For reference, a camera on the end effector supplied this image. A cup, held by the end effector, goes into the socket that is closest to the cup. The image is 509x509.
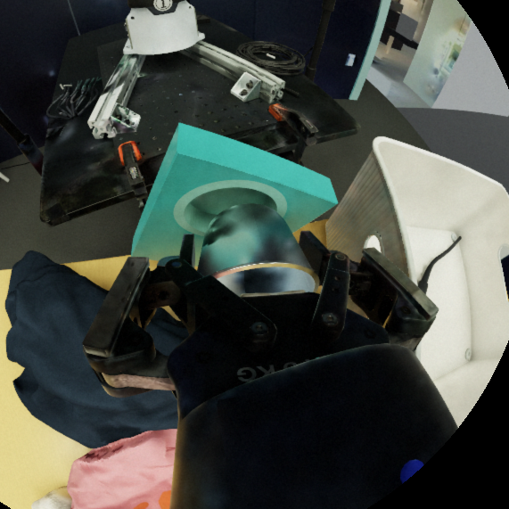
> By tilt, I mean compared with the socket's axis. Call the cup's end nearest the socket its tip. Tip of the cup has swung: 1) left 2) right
1
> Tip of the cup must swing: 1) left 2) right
2
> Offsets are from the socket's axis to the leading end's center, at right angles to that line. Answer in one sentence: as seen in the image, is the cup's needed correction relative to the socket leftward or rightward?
Its needed correction is leftward.
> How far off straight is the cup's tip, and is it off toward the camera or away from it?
15°, away from the camera
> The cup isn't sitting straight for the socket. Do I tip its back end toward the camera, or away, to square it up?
Away
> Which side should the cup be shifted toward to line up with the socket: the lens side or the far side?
the lens side
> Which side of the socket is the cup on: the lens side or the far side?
the far side
